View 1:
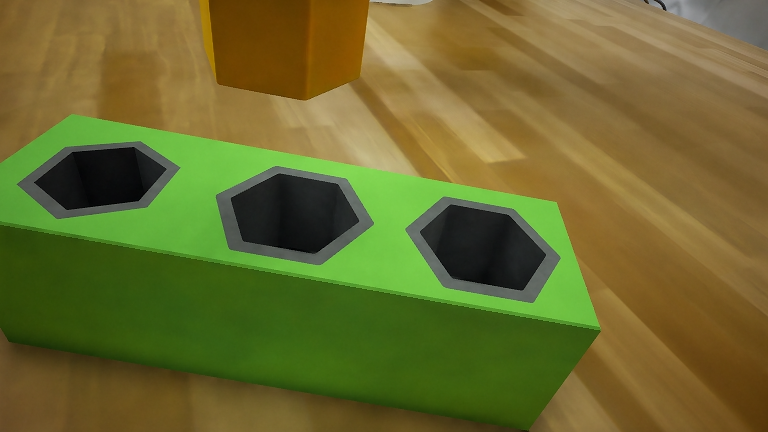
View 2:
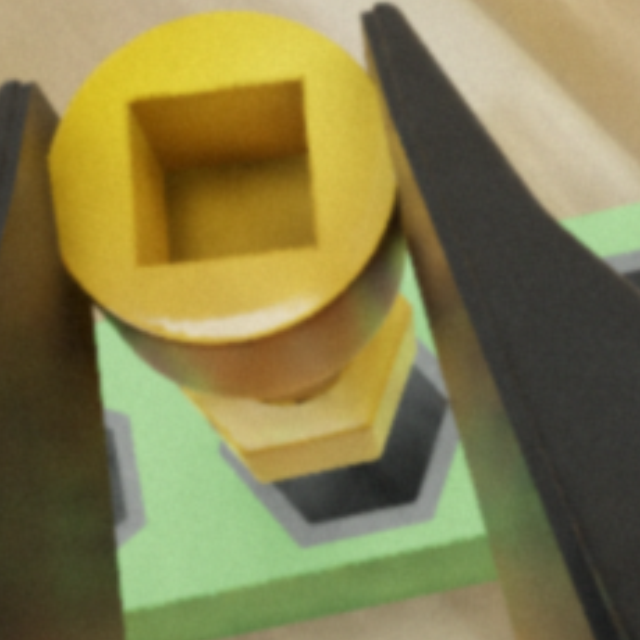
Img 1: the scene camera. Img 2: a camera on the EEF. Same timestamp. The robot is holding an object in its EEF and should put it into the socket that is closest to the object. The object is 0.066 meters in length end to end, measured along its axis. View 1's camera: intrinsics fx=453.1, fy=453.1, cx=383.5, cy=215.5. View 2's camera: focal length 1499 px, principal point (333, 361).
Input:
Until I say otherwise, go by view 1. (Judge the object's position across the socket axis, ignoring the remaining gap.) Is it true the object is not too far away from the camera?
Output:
Yes
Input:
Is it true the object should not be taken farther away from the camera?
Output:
No
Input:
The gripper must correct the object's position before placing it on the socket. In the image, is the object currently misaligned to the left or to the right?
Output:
To the left
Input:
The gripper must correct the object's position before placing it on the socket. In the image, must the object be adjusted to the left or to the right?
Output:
To the right
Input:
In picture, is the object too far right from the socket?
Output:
No
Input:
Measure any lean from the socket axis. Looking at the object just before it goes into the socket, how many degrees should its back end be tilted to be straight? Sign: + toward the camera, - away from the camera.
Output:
-2°
